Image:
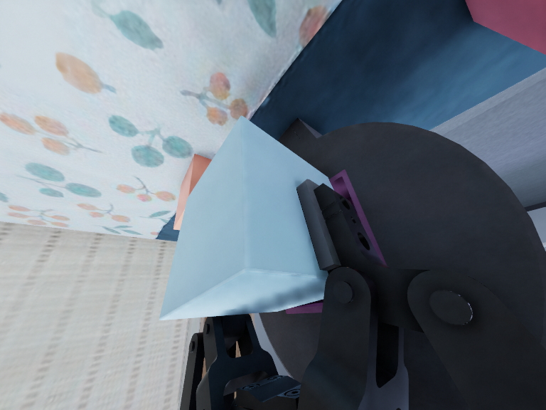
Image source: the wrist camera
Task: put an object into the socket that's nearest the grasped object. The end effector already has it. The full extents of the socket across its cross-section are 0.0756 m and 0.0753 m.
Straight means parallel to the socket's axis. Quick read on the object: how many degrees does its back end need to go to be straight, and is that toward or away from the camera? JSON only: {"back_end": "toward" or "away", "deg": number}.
{"back_end": "away", "deg": 2}
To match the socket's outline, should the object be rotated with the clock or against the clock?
with
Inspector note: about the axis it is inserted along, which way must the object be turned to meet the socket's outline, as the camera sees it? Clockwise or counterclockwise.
clockwise
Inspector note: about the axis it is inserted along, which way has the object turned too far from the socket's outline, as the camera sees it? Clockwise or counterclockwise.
counterclockwise
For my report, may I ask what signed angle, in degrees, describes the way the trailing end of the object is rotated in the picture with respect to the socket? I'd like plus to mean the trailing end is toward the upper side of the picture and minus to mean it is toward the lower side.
+6°
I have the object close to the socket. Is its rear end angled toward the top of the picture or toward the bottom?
Top
